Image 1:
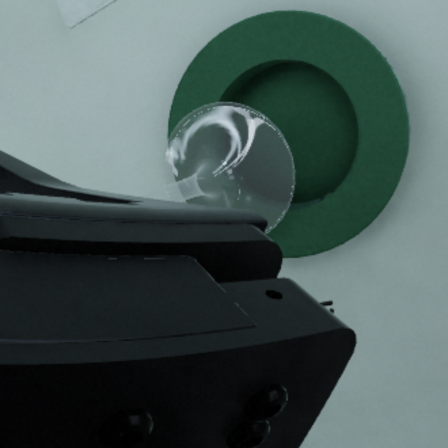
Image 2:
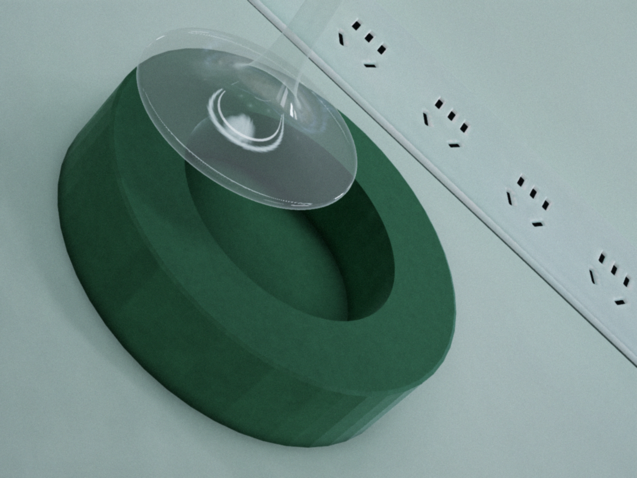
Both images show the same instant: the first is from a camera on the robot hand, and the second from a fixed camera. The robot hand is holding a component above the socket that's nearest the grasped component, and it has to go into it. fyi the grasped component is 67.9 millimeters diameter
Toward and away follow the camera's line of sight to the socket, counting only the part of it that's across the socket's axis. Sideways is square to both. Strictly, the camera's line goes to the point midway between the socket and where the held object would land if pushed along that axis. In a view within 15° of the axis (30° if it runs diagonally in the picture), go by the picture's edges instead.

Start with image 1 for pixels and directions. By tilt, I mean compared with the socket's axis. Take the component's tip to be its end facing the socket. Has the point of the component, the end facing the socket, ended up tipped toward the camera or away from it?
Toward the camera
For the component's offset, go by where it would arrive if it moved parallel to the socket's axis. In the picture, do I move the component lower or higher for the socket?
Move it higher in the picture.
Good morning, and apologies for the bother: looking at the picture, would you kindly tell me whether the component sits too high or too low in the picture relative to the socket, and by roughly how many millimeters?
Too low, by 9 mm
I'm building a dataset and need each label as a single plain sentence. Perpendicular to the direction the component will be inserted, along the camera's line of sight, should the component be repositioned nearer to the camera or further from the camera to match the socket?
It should be repositioned nearer to the camera.
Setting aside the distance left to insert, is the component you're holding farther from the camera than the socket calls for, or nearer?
Farther
